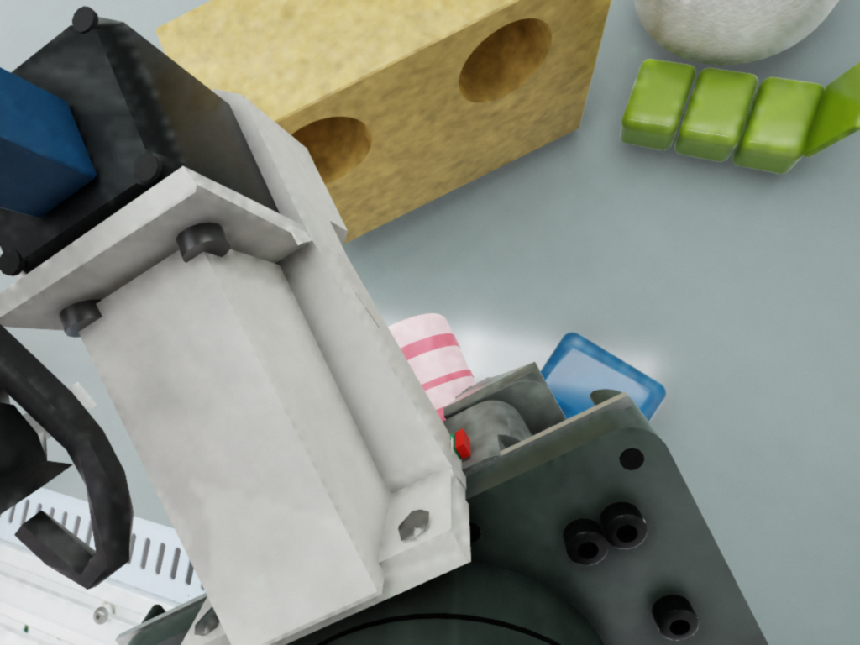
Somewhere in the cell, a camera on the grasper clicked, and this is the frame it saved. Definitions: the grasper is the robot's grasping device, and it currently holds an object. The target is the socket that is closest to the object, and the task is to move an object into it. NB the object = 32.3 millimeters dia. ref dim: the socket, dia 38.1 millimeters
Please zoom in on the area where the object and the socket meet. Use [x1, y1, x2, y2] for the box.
[160, 0, 640, 480]
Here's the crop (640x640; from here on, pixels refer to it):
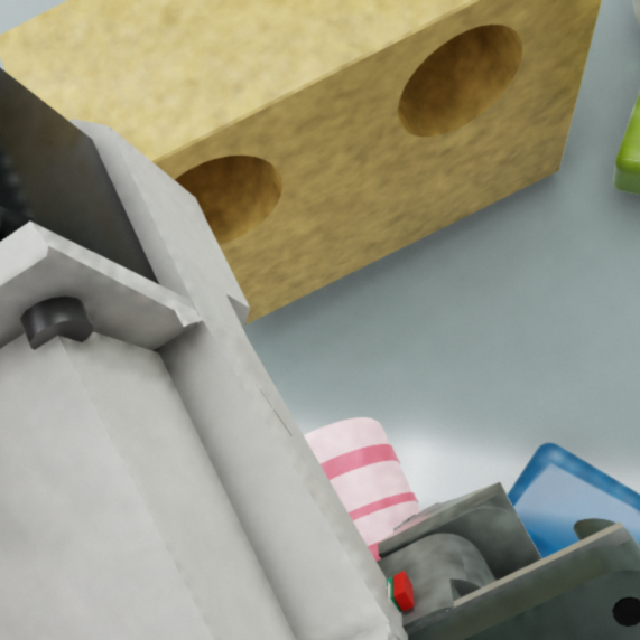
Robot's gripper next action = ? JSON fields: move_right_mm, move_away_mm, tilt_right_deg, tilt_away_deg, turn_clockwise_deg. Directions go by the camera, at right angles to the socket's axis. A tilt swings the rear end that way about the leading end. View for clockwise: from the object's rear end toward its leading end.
{"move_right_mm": 1.7, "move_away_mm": -1.7, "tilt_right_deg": 1, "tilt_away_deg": 1, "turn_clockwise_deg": 0}
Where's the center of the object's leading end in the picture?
[321, 443]
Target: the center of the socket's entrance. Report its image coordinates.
[219, 205]
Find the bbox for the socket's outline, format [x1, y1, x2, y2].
[152, 155, 282, 248]
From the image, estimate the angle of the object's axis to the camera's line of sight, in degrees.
75 degrees
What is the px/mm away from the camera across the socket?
2.1
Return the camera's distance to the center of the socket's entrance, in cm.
21.2 cm
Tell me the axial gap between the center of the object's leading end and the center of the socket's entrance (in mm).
74.7 mm
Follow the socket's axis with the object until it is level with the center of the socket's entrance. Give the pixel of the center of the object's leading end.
[214, 210]
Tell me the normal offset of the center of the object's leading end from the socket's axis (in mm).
2.4 mm
